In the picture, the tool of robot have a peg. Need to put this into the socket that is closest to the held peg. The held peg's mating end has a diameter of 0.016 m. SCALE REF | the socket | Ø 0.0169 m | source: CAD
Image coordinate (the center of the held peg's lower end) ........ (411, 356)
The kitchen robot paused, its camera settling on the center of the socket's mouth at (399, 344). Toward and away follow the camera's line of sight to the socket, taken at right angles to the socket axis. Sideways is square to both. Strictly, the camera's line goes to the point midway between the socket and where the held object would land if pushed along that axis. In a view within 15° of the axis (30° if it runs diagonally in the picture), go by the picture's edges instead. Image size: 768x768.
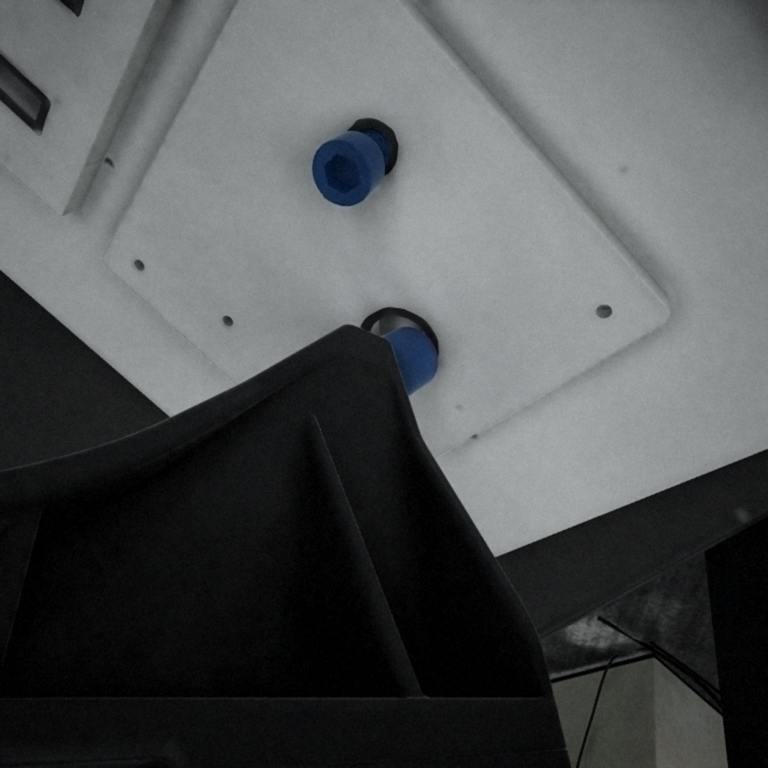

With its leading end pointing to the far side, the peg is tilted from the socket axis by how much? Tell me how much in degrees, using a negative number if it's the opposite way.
5.6
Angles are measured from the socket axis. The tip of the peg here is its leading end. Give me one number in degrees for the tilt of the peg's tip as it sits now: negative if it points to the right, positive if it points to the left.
-16.9°
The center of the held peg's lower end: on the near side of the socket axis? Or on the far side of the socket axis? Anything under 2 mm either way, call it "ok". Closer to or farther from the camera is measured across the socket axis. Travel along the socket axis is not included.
Near side
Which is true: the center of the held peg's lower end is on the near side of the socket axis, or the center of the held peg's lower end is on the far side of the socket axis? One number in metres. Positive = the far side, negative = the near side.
-0.0025
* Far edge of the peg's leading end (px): (396, 378)
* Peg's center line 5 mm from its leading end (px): (401, 362)
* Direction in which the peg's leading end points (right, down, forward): [0.53, -0.32, 0.79]
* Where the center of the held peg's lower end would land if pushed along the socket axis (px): (417, 346)
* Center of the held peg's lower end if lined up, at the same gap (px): (392, 355)
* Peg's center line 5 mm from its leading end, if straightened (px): (405, 367)
